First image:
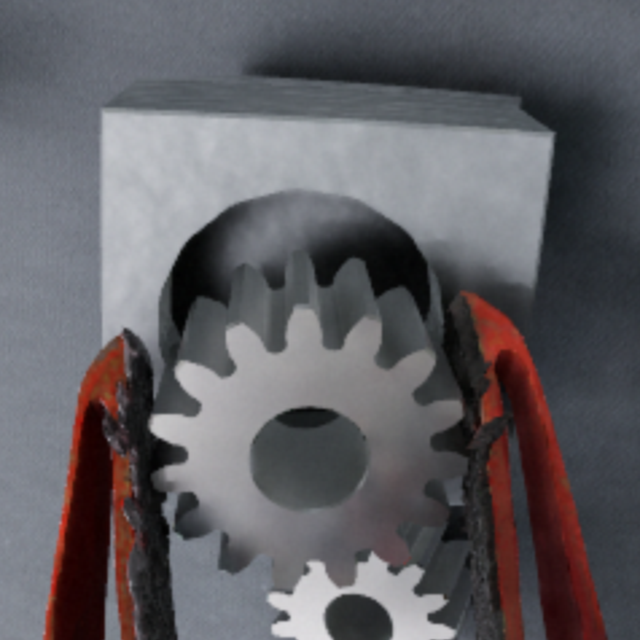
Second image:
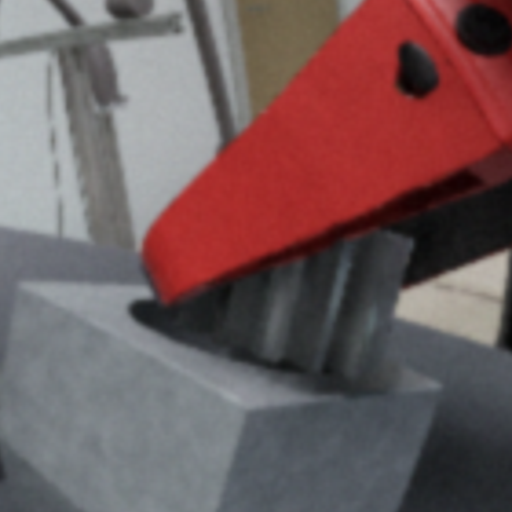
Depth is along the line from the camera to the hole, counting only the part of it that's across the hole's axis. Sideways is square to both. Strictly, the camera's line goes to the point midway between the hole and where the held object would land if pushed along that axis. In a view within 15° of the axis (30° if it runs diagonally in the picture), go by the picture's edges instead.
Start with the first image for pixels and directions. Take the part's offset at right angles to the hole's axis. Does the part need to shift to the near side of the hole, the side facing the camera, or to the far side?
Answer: near
